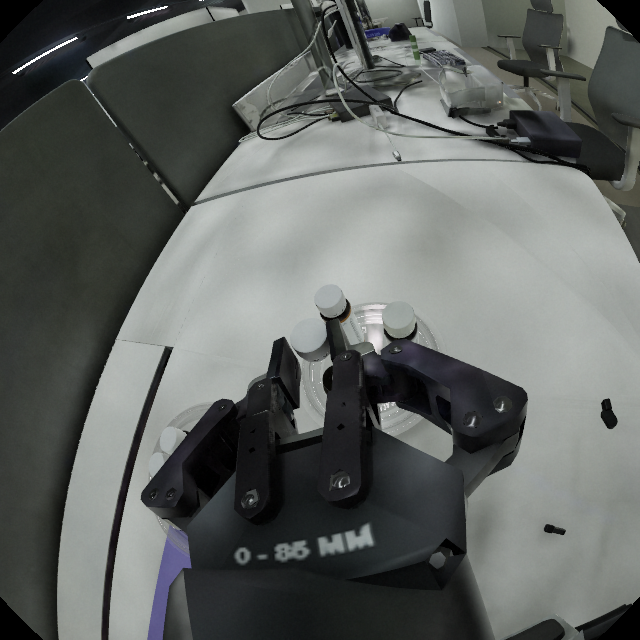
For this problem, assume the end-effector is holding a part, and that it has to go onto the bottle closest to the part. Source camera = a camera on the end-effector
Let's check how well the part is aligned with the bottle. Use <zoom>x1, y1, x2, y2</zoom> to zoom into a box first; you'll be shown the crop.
<zoom>270, 320, 370, 420</zoom>
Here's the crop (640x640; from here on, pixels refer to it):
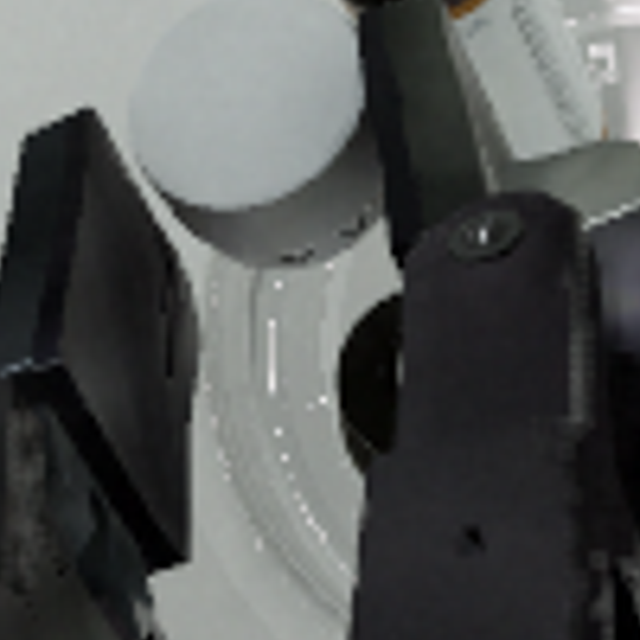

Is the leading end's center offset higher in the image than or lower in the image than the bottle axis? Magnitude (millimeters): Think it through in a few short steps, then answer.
Leading end at [294, 164], bottle at [422, 368]
Gap along the axis ≈ 28.8 mm
Pushed straight on, it lands at [389, 286]
Its miss has a component of 86.3 px up in the image
Scale that way ≈ 9.21 px/mm
Offset = 86.3 / 9.21 = 9.4 mm
Answer: higher, 9.4 mm

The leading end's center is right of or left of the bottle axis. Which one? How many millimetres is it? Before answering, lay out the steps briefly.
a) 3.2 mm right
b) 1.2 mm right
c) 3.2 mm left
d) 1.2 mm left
Leading end at [294, 164], bottle at [422, 368]
Gap along the axis ≈ 28.8 mm
Pushed straight on, it lands at [389, 286]
Its miss has a component of 31.3 px left
Scale that way ≈ 9.65 px/mm
Offset = 31.3 / 9.65 = 3.2 mm
Answer: c

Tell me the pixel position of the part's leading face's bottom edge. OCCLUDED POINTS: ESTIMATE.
[293, 271]

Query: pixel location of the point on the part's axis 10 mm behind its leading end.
[257, 112]

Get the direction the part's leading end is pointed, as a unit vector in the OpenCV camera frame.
[0.29, 0.51, 0.81]

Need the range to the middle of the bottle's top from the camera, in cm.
18.6 cm
